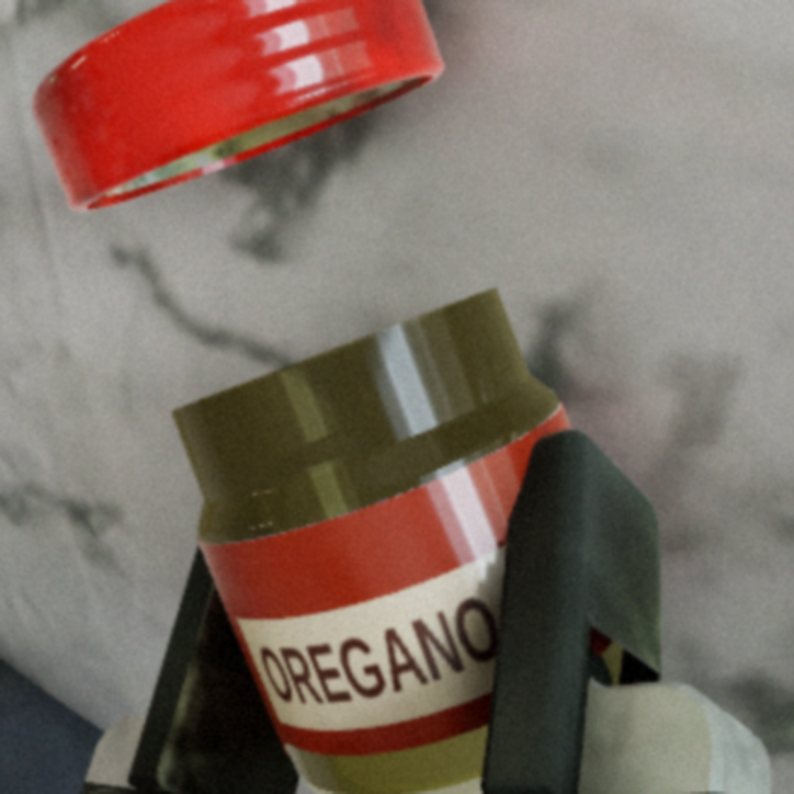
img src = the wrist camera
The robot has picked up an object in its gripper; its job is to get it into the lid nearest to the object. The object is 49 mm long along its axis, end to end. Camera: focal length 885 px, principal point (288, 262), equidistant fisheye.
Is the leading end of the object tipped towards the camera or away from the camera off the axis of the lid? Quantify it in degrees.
11° away
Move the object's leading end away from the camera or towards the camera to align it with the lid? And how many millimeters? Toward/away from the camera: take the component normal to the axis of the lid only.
Can't tell exactly from this view: somewhere between 17.0 mm towards and 1.0 mm towards. I'd look again from closer, or from another side.
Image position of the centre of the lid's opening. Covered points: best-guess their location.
(259, 142)
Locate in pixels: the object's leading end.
(333, 349)
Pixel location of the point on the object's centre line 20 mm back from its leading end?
(394, 509)
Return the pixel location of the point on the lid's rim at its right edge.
(430, 79)
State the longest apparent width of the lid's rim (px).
368
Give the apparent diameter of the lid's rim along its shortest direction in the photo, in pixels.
28
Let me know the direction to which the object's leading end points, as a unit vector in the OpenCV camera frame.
[-0.35, -0.93, 0.13]
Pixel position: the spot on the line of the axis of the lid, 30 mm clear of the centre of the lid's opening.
(354, 393)
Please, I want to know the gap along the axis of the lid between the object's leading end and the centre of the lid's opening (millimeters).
25.1
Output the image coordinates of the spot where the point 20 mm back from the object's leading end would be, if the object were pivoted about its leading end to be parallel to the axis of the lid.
(391, 501)
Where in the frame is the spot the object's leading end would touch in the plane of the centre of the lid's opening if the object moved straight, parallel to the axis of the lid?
(256, 146)
